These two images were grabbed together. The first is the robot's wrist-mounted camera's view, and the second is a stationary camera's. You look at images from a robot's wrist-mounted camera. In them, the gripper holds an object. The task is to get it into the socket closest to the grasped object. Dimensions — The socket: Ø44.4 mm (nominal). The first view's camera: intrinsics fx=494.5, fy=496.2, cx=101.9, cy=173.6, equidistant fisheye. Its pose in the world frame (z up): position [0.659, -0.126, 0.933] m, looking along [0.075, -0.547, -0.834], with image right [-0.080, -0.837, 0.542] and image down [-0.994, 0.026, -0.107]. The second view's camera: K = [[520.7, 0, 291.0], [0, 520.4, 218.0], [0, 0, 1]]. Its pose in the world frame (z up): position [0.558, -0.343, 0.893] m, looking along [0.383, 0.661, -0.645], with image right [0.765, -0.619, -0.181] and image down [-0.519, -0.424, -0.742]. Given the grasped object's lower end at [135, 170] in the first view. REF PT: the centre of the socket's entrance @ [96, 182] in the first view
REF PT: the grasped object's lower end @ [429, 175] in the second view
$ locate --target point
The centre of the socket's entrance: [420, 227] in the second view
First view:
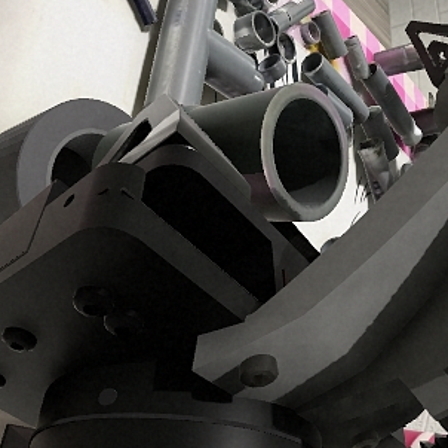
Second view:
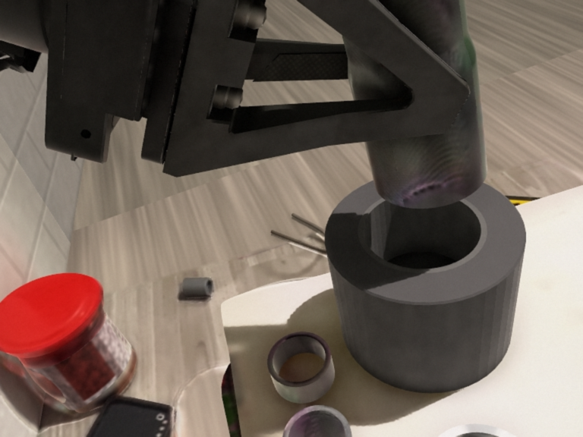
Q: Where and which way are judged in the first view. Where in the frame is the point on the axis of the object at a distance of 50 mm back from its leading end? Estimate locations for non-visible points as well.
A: [215, 161]

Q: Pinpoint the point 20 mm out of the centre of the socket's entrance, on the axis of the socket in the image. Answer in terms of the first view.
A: [122, 177]

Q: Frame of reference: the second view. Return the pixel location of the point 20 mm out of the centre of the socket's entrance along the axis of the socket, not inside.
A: [419, 187]

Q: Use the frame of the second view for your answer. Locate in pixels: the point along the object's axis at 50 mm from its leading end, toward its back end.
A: [405, 40]

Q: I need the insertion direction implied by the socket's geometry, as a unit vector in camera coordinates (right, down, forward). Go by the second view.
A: [0.18, 0.74, 0.65]

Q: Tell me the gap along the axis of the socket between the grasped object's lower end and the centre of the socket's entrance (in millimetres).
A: 25.5 mm

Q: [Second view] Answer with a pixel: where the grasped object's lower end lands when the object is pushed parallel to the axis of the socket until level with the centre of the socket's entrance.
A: [429, 227]

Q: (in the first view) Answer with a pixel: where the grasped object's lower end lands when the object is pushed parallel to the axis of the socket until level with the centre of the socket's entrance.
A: [100, 177]

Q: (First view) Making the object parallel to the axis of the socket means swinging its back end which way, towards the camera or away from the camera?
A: Away

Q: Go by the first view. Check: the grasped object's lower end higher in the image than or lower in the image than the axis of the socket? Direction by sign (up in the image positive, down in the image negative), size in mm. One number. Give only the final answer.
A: 1.9

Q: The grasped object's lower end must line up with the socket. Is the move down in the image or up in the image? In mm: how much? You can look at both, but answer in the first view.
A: Down, 1.9 mm

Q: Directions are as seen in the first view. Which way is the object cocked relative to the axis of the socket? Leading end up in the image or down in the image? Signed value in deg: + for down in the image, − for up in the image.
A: -2
